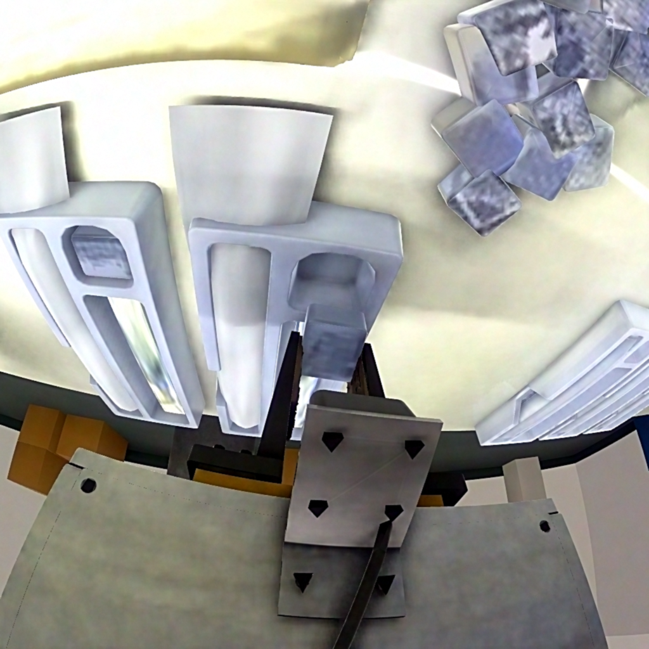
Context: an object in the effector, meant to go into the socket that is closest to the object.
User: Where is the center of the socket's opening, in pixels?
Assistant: (331, 290)

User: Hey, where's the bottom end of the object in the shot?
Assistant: (330, 333)

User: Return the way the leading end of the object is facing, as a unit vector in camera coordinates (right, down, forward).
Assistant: [0.01, -0.53, 0.85]

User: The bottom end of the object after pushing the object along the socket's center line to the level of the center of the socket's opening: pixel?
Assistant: (330, 321)

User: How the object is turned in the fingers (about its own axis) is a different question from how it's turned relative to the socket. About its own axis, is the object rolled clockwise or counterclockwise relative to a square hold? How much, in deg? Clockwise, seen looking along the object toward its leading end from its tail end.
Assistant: 0 degrees

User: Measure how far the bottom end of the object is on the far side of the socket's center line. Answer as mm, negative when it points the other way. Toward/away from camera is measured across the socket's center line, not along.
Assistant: 22.6

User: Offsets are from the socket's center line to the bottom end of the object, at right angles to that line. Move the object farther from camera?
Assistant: No

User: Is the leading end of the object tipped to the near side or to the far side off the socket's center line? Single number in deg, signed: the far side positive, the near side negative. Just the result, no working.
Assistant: 20

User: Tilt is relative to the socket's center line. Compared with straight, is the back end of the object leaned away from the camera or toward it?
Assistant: Toward the camera
